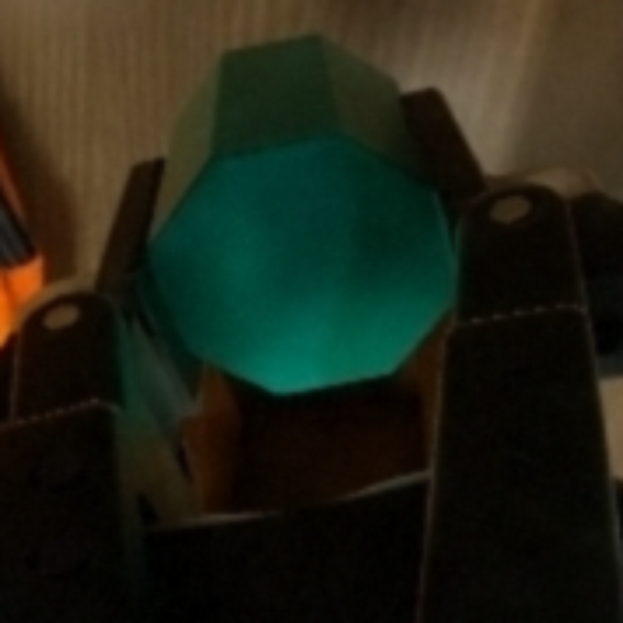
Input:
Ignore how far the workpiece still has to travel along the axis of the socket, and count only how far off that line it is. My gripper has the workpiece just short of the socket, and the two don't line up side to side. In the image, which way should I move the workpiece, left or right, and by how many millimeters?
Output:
Left, 9.7 mm
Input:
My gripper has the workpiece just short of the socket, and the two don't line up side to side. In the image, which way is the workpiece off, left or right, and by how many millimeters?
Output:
Right, 9.7 mm
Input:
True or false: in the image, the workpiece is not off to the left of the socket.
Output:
True
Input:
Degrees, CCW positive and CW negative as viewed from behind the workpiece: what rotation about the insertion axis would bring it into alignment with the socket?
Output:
-8°
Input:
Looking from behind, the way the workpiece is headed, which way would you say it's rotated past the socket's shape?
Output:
Counterclockwise.
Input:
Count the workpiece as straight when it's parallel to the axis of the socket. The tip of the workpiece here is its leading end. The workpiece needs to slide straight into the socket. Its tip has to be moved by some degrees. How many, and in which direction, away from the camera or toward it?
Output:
14 degrees, away from the camera.
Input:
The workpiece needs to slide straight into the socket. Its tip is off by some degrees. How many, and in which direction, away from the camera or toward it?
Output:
14 degrees, toward the camera.
